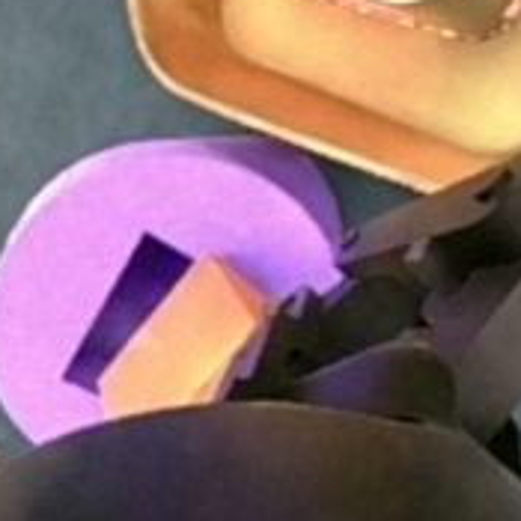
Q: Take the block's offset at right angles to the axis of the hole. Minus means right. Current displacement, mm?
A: -10.1 mm
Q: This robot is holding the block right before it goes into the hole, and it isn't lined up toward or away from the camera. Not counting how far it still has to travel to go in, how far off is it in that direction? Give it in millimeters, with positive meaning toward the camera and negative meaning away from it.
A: -5.0 mm
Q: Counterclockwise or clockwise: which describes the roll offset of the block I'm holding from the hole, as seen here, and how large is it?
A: Clockwise, 10°.
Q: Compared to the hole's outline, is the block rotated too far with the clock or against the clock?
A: with
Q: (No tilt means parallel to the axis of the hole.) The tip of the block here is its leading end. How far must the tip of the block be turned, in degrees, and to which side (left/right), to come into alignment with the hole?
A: 5 degrees, right
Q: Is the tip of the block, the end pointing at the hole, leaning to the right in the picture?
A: No
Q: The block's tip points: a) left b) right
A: a
